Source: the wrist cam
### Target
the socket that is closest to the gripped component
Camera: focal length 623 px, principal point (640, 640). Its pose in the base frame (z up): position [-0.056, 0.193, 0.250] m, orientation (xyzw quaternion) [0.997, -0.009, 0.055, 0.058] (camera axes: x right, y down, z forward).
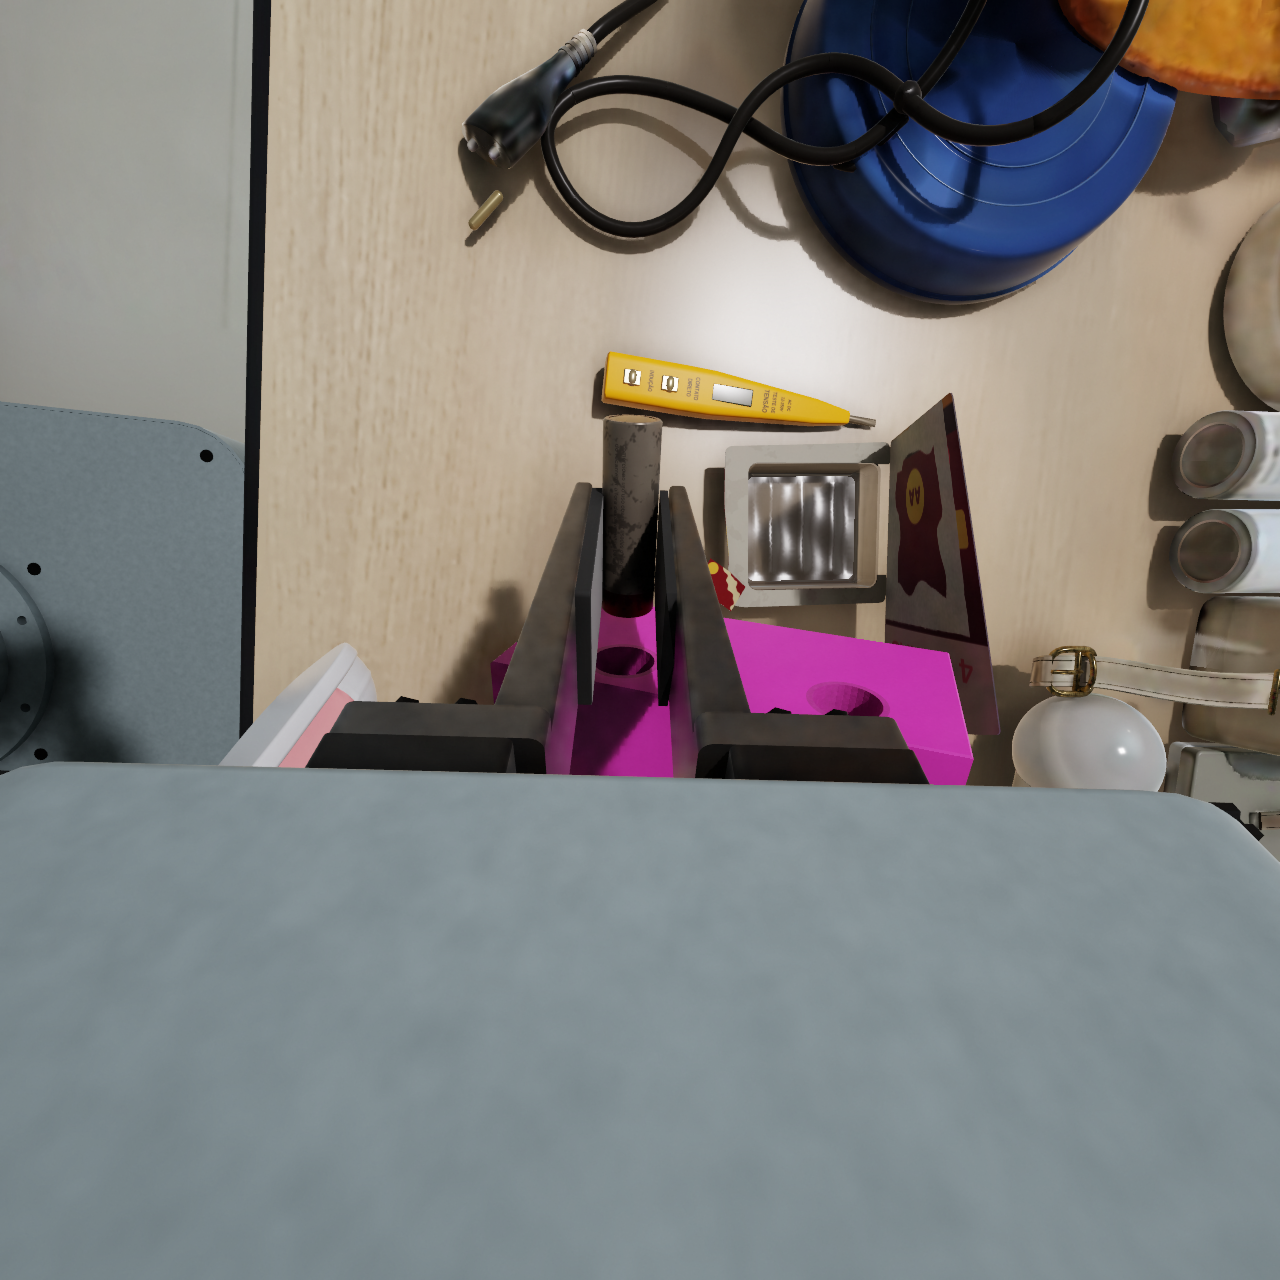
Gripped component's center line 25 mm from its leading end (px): (629, 522)
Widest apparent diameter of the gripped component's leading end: 49 px
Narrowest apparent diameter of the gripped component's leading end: 21 px
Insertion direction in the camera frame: [-0.03, 0.90, 0.44]
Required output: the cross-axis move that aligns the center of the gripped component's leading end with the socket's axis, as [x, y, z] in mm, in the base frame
[-0.8, -0.6, 1.8]
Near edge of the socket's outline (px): (623, 675)
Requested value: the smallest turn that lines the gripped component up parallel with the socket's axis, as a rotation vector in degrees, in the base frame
[-2, 0, 0]
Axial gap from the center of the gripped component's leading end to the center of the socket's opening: 14 mm
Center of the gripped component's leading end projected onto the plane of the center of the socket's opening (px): (626, 657)
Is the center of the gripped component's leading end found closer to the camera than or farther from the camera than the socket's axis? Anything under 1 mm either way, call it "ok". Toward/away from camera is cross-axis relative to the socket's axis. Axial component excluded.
Farther
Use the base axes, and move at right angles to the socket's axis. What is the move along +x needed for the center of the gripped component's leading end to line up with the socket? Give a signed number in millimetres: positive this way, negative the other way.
-1
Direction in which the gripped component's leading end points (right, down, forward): [-0.04, 0.89, 0.46]
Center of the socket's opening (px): (623, 660)
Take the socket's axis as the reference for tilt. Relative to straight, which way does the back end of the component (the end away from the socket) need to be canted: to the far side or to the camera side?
Far side
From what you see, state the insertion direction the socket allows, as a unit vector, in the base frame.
[0.00, -0.94, -0.33]
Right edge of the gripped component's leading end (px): (651, 612)
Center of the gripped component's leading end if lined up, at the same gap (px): (624, 614)
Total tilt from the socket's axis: 2 degrees
